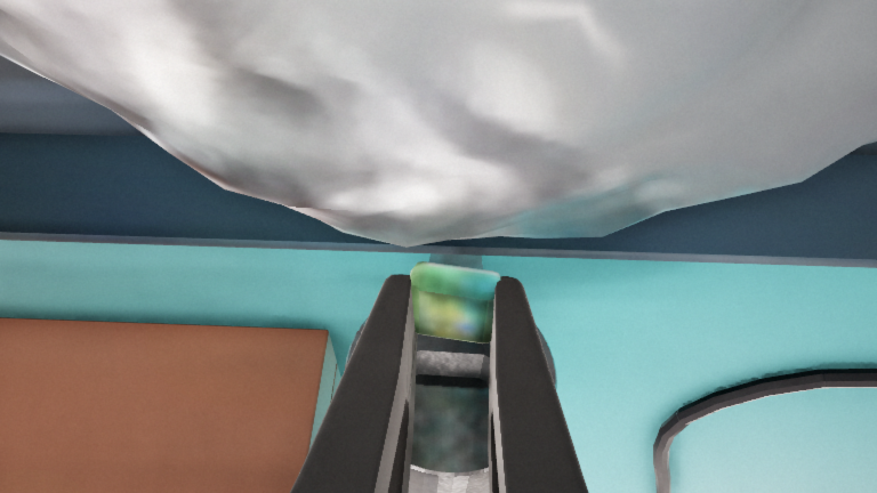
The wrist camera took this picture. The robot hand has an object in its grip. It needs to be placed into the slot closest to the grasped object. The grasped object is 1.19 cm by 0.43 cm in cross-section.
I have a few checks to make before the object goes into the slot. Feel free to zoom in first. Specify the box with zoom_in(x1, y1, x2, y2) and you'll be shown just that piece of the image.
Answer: zoom_in(390, 240, 610, 460)
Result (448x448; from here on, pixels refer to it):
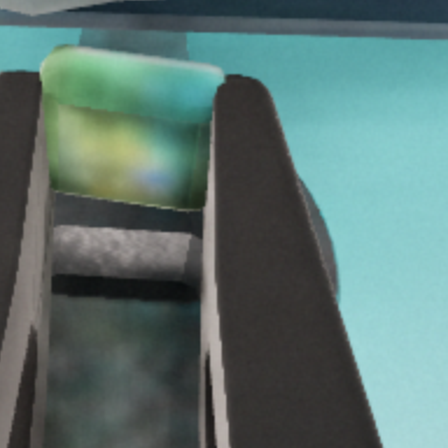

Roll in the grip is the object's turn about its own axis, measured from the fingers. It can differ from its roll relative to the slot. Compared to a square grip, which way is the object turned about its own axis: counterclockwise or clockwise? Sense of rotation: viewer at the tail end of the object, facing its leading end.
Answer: clockwise

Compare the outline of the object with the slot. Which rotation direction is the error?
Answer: Clockwise

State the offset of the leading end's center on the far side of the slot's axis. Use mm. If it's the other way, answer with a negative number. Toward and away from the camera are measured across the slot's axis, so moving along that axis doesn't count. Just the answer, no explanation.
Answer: -0.9

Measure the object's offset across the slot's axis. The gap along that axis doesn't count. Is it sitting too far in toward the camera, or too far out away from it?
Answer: Too far in toward the camera

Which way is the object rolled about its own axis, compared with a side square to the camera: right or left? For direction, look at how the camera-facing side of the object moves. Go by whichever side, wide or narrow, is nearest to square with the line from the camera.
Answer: left

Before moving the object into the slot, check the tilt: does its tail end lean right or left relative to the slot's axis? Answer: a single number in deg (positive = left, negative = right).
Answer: 1
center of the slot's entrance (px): x=124, y=263
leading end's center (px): x=126, y=184
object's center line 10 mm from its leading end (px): x=132, y=104
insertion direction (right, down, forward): [-0.04, 0.61, 0.79]
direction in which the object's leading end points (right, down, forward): [-0.02, 0.60, 0.80]

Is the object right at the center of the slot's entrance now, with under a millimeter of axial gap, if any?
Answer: no
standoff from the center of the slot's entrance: 13.4 mm
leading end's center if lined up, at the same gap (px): x=135, y=174
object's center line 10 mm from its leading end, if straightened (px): x=135, y=104
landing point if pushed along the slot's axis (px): x=116, y=273
